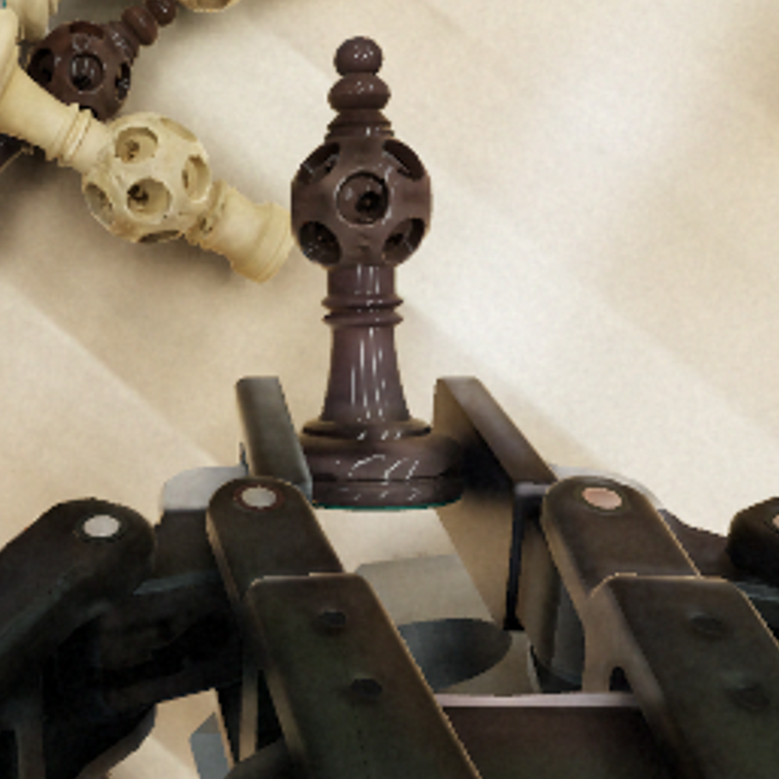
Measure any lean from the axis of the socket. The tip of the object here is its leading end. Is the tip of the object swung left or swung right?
It's swung left.

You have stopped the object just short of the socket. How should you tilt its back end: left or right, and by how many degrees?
Left, 14°

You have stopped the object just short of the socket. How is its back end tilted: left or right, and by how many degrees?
Right, 14°

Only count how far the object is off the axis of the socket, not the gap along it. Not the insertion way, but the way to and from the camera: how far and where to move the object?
5.4 mm farther from the camera

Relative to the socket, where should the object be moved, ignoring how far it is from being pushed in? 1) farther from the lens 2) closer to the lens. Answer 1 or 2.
1

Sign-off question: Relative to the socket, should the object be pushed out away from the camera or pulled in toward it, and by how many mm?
Out away from the camera, 5.4 mm
